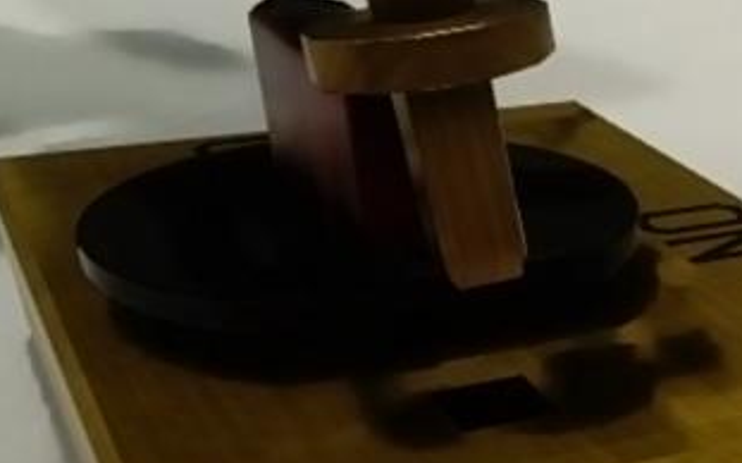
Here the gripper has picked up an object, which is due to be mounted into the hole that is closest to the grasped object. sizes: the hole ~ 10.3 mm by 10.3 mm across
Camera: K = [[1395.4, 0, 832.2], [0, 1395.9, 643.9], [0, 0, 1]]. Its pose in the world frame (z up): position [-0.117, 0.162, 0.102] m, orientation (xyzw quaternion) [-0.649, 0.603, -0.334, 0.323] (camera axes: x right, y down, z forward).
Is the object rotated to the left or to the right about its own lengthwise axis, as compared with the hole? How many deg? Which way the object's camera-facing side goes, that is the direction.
left, 6 degrees

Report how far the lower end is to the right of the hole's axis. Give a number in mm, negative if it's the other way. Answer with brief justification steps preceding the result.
Lower end at (483, 275), hole at (493, 402)
Gap along the axis ≈ 15.4 mm
Pushed straight in, it lands at (496, 402)
Its miss has a component of 2.7 px to the right
Scale that way ≈ 8.72 px/mm
Offset = 2.7 / 8.72 = 0.3 mm
Final answer: 0.3

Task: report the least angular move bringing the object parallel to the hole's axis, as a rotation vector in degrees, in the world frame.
[7, -1, 0]

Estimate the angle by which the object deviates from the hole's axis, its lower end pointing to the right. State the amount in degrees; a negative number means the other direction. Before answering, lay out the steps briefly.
Lower end at (483, 275)
20 mm back along its center line: (440, 87)
If it were straight, that would be at (464, 87)
The difference has a component of 23.5 px to the left
At about 9.97 px/mm, that's 23.5 / 9.97 = 2.4 mm
Its back end leans asin(2.4 / 20) = 7° that way, so its lower end points to the right
Final answer: 7

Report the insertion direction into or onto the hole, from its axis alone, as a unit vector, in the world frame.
[0.00, 0.00, -1.00]

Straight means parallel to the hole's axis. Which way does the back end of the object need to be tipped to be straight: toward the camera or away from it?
The back end needs to be tipped toward the camera.

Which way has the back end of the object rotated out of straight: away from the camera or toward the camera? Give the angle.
Away from the camera, 3°

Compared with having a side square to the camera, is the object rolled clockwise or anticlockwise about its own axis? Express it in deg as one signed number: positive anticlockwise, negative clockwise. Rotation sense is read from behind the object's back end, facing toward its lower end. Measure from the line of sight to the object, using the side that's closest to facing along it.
10
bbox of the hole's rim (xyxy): [434, 377, 553, 429]
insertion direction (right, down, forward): [-0.04, 0.82, 0.57]
